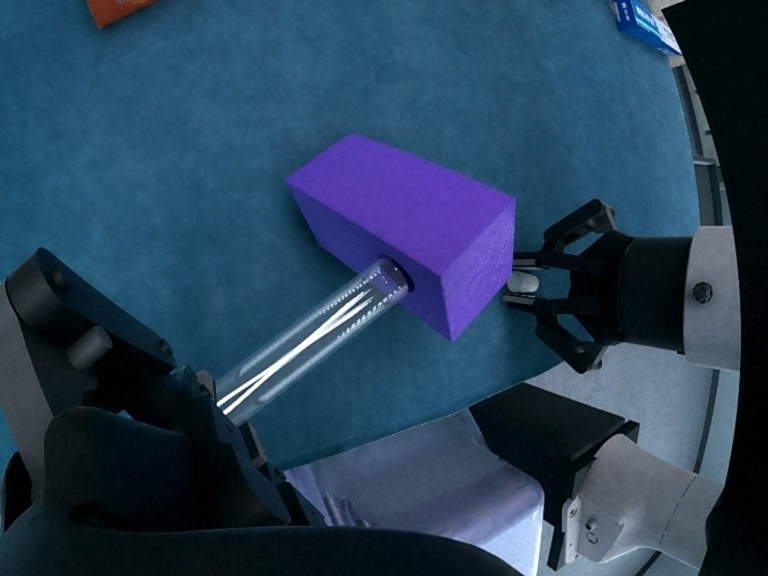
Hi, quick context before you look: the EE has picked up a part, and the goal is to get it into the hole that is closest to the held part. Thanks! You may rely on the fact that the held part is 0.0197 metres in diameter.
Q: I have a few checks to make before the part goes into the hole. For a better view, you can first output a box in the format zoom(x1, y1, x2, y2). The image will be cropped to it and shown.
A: zoom(250, 180, 490, 420)
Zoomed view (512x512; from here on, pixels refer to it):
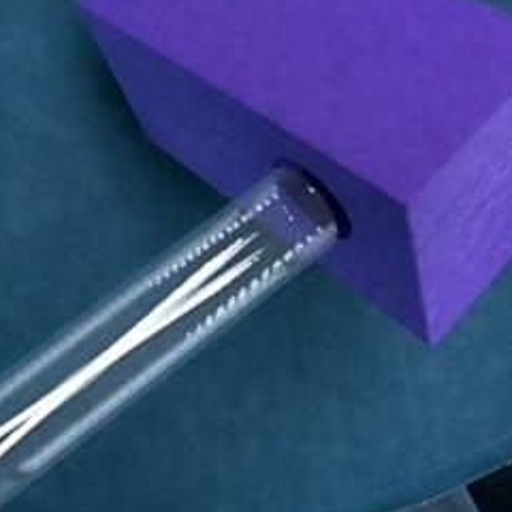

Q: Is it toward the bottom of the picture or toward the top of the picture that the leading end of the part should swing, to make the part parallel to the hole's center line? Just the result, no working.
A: Up

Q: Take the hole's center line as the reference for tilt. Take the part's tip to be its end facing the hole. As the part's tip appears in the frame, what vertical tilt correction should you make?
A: Tip tilted up

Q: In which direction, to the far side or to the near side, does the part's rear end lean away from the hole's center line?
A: Near side

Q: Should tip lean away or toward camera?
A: toward

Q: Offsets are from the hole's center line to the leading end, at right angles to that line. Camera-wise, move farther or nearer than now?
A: Farther

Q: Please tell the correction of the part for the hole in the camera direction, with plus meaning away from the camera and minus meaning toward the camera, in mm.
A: +14 mm

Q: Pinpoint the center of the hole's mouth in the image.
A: (312, 198)

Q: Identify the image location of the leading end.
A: (305, 206)

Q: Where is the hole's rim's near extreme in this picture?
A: (325, 185)

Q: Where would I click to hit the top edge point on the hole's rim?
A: (274, 158)

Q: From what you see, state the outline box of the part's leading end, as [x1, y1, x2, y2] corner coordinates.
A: [274, 166, 338, 244]

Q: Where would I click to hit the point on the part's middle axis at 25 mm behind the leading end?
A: (213, 277)

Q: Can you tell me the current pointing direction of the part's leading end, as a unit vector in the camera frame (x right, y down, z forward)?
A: [0.74, -0.57, 0.35]

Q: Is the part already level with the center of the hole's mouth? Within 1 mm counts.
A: No

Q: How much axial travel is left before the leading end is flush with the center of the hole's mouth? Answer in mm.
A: 7 mm

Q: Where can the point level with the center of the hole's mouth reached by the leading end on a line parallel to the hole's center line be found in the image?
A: (328, 184)

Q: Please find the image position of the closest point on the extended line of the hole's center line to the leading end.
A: (290, 218)

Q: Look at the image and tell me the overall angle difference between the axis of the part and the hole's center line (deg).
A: 7
